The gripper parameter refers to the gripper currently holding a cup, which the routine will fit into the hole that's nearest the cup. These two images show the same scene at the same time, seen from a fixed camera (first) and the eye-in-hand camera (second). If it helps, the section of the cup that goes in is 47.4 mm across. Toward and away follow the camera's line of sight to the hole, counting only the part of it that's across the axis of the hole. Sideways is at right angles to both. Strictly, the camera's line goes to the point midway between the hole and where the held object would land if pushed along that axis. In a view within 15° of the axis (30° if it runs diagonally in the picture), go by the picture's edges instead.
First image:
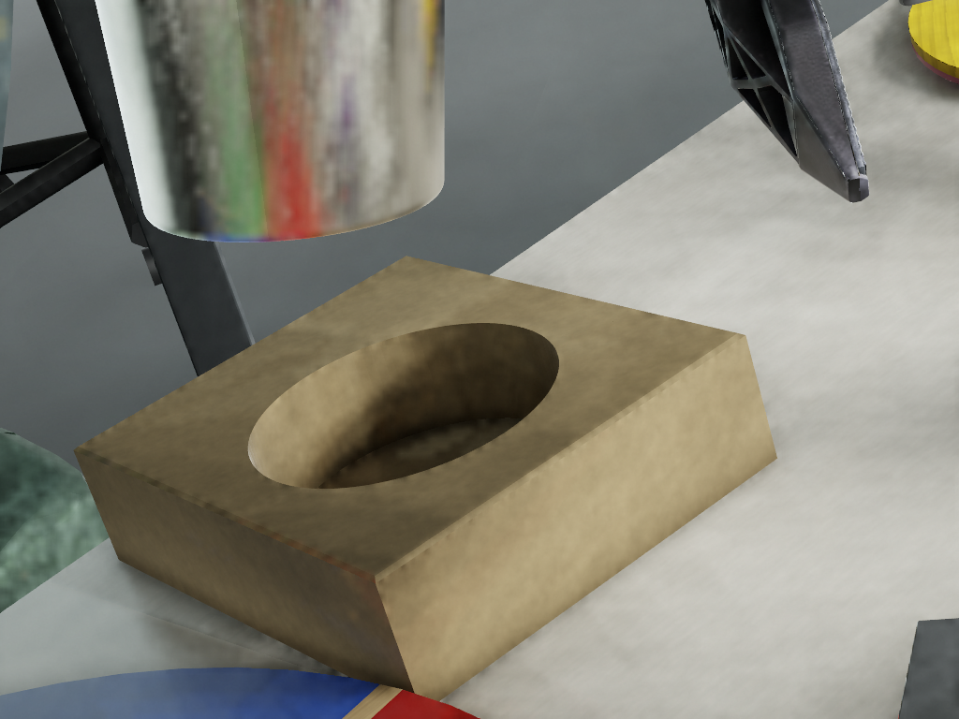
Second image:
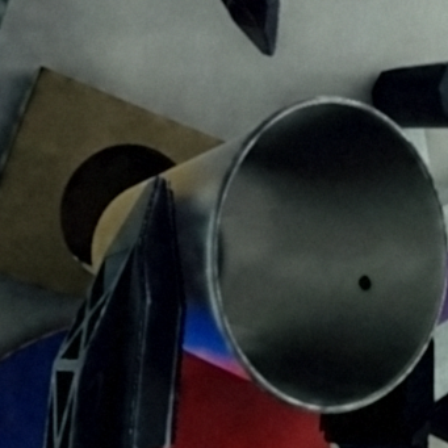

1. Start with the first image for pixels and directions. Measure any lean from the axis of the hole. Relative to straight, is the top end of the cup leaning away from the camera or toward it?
It leans 4 degrees away from the camera.
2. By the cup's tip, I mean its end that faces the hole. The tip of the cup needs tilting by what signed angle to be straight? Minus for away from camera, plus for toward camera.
-4°
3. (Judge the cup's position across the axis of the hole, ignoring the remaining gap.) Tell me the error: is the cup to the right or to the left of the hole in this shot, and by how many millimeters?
To the left, 5.6 millimeters
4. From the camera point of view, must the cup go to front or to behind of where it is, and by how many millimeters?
To behind, 4.3 mm
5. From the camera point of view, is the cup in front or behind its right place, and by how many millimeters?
In front, 4.3 mm
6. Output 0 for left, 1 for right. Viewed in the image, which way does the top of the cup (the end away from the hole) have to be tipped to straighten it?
0
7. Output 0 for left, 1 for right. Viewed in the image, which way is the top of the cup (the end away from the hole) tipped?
1
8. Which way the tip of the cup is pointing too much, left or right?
It points too much to the left.
